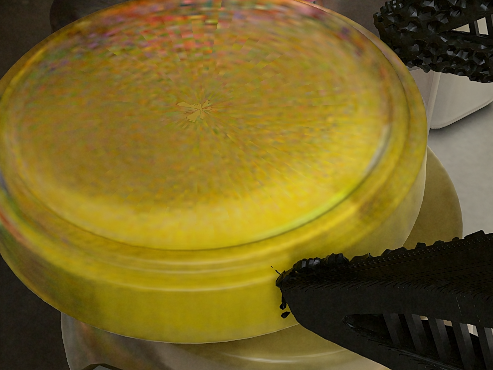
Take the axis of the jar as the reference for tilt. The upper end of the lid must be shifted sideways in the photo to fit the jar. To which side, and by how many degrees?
Right, 3°
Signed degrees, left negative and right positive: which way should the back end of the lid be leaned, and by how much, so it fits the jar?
+3°
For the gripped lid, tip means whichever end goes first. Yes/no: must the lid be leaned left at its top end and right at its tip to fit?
no
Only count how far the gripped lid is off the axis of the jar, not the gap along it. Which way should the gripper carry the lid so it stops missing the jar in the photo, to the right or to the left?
It should carry it to the right.
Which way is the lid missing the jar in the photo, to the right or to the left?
It's missing it to the left.
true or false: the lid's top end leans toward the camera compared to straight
false
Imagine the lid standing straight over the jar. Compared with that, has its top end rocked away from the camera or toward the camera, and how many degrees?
Away from the camera, 2 degrees.
